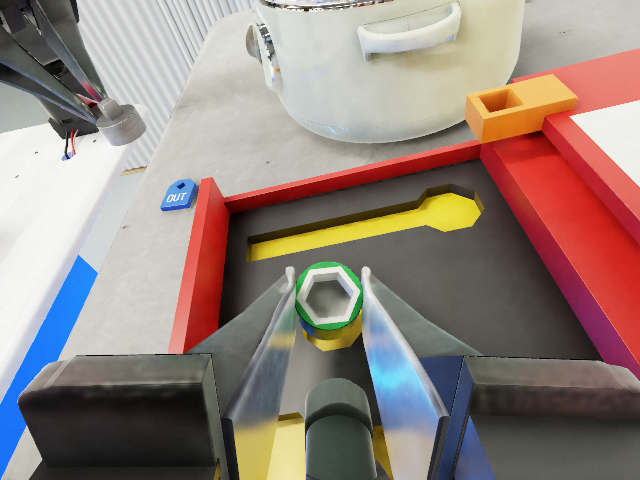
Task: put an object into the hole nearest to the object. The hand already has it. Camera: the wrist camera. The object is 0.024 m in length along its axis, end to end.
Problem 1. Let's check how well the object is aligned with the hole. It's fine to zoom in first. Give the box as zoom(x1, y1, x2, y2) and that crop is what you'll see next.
zoom(260, 260, 400, 400)
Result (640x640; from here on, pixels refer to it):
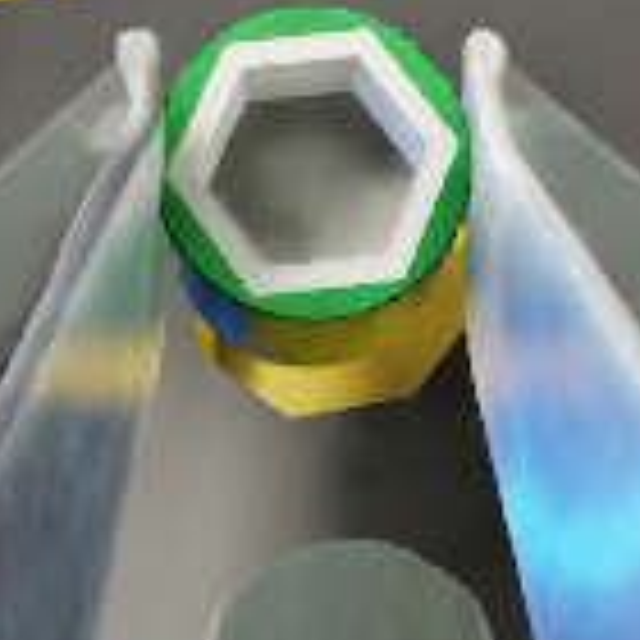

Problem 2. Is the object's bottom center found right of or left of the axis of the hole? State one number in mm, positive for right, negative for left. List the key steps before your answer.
Bottom at (307, 229), hole at (334, 273)
Gap along the axis ≈ 8.2 mm
Pushed straight in, it lands at (326, 278)
Its miss has a component of 9.1 px left
Scale that way ≈ 11.85 px/mm
Offset = 9.1 / 11.85 = 0.8 mm
So: -0.8

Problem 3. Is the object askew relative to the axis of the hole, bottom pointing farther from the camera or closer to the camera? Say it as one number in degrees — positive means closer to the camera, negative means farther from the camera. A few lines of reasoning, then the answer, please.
Bottom at (307, 229)
20 mm back along its center line: (311, 172)
If it were straight, that would be at (251, 90)
The difference has a component of 85.6 px closer to the camera
At about 11.47 px/mm, that's 85.6 / 11.47 = 7.5 mm
Its rear end leans asin(7.5 / 20) = 22° that way, so its bottom points farther from the camera
So: -22

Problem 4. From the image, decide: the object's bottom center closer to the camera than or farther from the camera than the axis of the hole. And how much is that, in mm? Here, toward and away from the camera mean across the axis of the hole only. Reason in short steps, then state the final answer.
Bottom at (307, 229), hole at (334, 273)
Gap along the axis ≈ 8.2 mm
Pushed straight in, it lands at (326, 278)
Its miss has a component of 1.8 px closer to the camera
Scale that way ≈ 10.4 px/mm
Offset = 1.8 / 10.4 = 0.2 mm
So: closer, 0.2 mm
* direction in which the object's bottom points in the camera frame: [0.00, 0.37, 0.93]
